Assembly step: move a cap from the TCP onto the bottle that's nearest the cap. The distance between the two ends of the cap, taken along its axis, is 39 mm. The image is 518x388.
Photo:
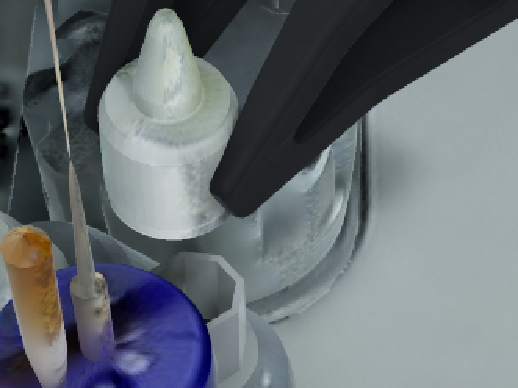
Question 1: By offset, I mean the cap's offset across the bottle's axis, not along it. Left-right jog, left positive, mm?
-2.4 mm
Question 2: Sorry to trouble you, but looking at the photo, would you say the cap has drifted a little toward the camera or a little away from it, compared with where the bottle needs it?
toward
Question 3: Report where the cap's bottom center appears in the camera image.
(174,186)
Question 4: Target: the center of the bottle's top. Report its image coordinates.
(194,291)
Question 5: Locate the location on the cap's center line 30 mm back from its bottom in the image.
(169,62)
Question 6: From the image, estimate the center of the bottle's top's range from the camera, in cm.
41.5 cm
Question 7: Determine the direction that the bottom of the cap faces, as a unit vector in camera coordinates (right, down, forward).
[-0.07, 0.61, 0.79]
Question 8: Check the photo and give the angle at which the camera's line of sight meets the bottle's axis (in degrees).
37°
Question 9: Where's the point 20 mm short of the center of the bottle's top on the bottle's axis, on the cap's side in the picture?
(190,221)
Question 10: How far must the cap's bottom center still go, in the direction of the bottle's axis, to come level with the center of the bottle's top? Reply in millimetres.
33.2 mm
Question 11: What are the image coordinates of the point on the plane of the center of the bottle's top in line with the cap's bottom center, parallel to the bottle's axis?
(181,304)
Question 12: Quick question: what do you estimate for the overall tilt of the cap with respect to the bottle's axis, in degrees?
1°
